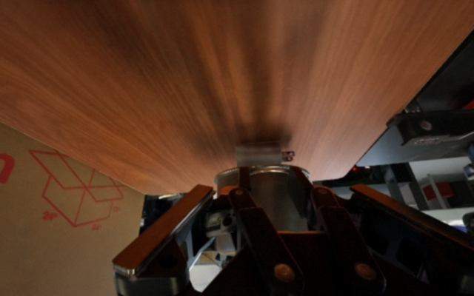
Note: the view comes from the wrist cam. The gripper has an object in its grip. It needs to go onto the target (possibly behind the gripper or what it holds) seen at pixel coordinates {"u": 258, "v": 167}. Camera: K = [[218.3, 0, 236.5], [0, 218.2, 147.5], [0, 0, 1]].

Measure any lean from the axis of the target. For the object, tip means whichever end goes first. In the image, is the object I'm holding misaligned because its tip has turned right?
Yes
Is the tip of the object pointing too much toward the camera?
Yes
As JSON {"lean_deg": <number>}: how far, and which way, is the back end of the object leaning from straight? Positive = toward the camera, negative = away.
{"lean_deg": -4}
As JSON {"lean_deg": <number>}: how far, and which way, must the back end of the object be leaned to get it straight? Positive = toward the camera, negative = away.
{"lean_deg": 4}
